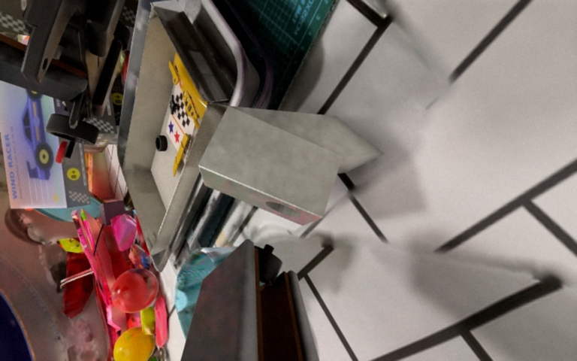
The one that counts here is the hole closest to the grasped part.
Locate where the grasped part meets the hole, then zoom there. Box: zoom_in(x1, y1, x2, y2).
zoom_in(230, 150, 350, 270)
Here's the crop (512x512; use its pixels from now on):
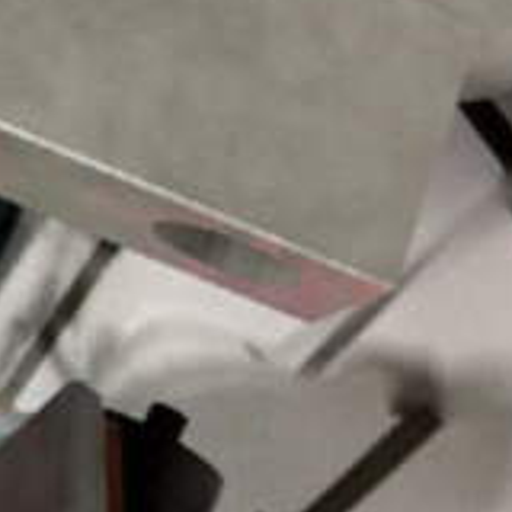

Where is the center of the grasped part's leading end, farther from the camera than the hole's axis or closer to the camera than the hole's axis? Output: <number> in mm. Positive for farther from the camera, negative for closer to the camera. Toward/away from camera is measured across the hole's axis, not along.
-8.0

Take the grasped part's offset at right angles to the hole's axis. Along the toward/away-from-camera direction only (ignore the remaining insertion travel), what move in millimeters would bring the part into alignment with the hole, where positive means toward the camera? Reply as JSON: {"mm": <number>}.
{"mm": -8.0}

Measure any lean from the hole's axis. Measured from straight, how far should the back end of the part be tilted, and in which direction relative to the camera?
10°, away from the camera

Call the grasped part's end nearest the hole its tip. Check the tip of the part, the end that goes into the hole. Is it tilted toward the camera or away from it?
Away from it

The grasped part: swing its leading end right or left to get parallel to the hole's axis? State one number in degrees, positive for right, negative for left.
-7

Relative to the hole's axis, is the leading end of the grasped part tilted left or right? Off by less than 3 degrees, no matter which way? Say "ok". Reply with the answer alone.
Right
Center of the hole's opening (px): [227, 255]
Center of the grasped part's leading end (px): [170, 412]
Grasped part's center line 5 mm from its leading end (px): [146, 458]
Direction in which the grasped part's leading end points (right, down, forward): [0.43, -0.77, 0.47]
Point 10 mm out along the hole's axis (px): [194, 341]
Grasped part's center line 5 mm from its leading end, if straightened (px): [151, 462]
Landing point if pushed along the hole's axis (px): [236, 240]
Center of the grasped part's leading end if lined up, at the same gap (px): [165, 417]
